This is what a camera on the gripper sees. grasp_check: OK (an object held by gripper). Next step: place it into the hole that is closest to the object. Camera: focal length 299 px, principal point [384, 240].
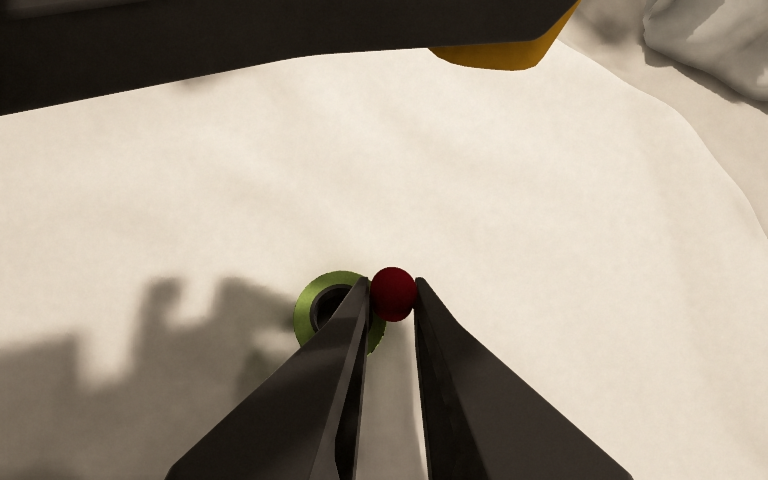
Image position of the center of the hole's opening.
[341, 315]

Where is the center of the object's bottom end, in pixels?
[391, 298]

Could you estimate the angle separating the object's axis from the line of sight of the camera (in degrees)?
9

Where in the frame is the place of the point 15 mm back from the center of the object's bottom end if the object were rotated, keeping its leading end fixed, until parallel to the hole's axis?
[397, 290]

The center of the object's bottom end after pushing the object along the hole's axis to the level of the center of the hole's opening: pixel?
[390, 300]

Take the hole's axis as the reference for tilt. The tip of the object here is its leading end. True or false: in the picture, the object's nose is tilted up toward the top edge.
True

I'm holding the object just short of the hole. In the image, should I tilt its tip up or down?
Down

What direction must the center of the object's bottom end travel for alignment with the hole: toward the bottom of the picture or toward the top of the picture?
down

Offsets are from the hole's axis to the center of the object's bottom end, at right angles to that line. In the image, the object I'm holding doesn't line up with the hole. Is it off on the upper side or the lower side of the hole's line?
upper

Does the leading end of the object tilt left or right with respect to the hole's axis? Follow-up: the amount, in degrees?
2° right

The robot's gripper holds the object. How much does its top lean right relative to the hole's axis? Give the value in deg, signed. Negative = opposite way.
-2

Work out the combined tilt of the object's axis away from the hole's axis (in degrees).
5
